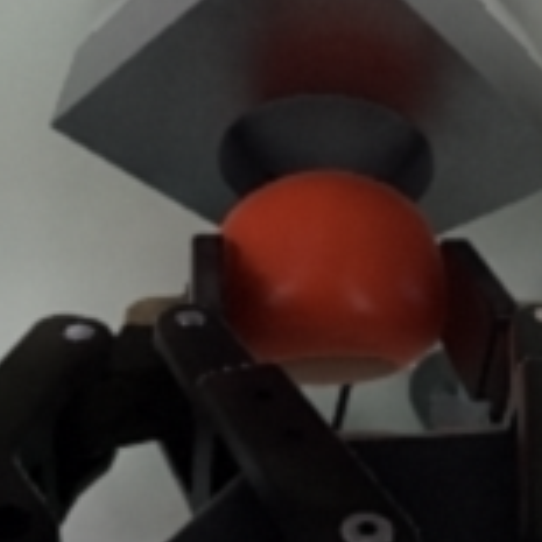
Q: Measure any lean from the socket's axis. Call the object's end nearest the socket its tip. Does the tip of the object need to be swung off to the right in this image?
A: Yes.

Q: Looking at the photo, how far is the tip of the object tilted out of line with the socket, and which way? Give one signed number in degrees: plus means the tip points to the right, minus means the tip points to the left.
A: -6°

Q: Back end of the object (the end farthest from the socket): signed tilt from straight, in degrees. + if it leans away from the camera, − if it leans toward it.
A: 9°

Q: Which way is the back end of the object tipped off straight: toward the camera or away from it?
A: The back end is tipped away from the camera.
